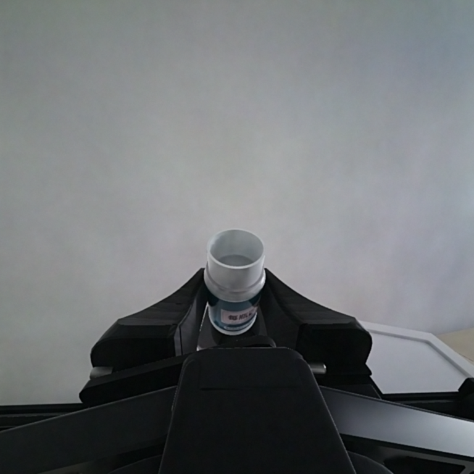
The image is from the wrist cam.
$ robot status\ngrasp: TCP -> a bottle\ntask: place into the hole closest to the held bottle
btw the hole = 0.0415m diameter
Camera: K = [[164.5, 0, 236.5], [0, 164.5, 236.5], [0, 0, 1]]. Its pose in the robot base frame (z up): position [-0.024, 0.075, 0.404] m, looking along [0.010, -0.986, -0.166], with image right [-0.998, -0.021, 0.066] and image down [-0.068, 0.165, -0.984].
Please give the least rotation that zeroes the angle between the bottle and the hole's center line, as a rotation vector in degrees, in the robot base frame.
[8, 7, -4]
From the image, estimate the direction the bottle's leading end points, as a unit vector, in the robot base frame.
[0.00, -0.49, -0.87]
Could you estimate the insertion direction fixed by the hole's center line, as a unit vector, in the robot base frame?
[-0.14, -0.36, -0.92]
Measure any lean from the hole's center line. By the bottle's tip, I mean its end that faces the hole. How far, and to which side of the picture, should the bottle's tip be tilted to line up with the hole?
6° to the right
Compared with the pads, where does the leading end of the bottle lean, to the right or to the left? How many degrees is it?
0°
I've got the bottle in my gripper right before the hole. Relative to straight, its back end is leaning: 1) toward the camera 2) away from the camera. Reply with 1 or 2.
1
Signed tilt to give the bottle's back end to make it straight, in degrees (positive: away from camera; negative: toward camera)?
+10°
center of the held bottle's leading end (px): [232, 310]
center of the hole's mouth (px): [235, 324]
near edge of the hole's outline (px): [239, 351]
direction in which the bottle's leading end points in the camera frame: [-0.05, 0.78, 0.63]
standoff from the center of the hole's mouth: 18.8 mm
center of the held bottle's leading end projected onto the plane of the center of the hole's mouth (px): [234, 324]
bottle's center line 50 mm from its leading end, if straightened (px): [225, 260]
